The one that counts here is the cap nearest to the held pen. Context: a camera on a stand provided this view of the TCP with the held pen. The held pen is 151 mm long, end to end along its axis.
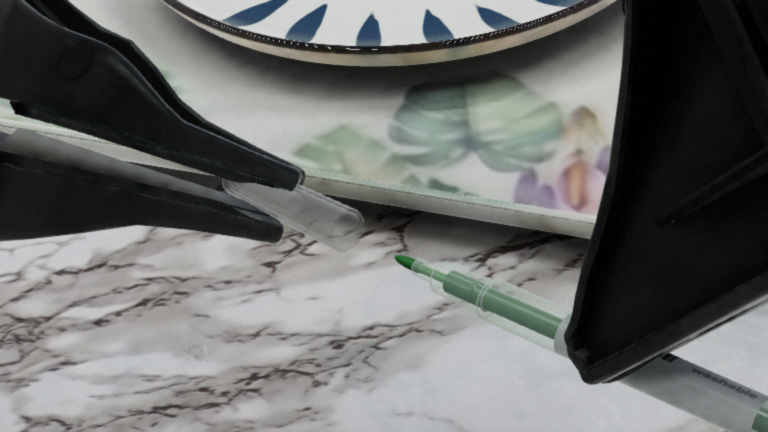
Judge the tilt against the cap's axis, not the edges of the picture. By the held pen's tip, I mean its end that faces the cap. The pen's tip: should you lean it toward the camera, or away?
away
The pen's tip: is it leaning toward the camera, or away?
toward
